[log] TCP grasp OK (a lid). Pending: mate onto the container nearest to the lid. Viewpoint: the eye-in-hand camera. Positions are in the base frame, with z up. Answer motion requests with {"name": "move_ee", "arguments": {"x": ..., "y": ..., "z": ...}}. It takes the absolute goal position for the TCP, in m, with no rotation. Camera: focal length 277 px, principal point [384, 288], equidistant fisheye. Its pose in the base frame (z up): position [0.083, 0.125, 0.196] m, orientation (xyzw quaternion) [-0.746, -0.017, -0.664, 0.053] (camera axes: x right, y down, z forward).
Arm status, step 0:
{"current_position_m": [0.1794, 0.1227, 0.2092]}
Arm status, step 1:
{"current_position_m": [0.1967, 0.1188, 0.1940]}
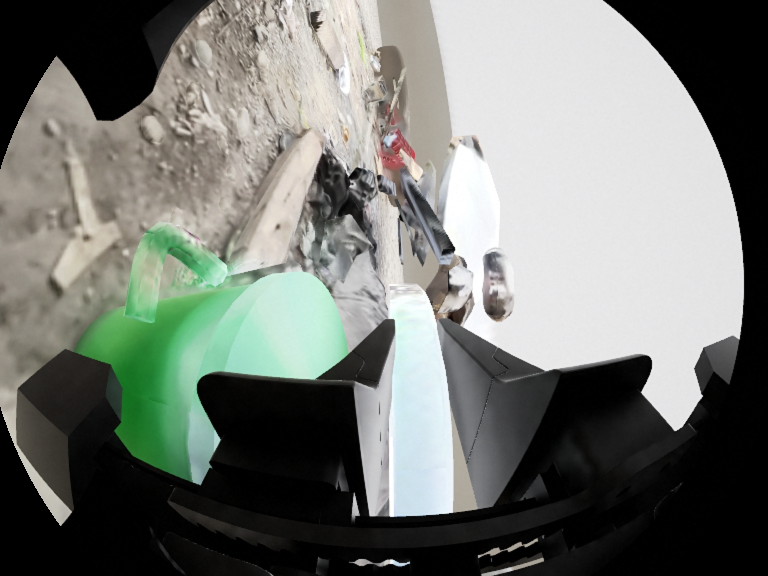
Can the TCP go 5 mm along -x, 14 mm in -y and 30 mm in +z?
{"name": "move_ee", "arguments": {"x": 0.1917, "y": 0.1048, "z": 0.2240}}
